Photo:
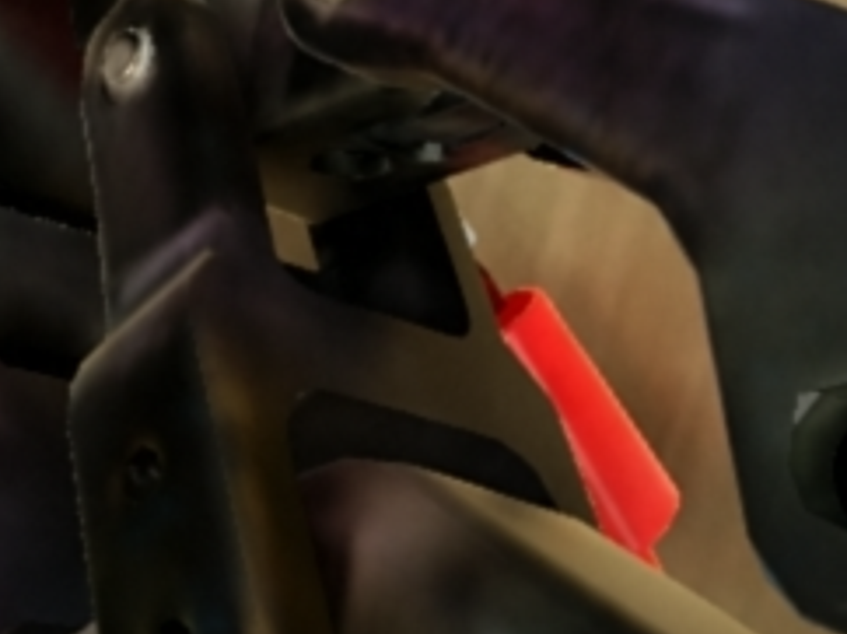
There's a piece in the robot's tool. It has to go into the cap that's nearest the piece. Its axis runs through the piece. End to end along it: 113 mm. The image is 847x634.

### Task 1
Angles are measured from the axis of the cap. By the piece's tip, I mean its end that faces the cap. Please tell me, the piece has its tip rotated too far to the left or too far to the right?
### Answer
Too far to the right.
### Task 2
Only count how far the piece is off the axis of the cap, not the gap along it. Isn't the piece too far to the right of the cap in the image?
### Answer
Yes
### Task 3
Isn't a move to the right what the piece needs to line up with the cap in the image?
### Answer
No
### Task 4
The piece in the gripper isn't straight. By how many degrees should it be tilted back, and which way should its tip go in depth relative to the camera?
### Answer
8.1°, tip toward the camera
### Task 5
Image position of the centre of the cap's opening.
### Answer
[474, 330]
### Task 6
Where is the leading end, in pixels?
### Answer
[498, 309]
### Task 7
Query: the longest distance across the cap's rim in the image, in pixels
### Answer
142 px
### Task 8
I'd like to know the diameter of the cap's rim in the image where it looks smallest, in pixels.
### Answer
29 px
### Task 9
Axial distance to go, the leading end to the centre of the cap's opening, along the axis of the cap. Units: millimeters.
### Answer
0.8 mm
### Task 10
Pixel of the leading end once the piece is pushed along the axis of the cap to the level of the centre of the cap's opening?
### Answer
[502, 316]
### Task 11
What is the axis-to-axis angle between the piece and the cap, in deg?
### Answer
16.0 degrees
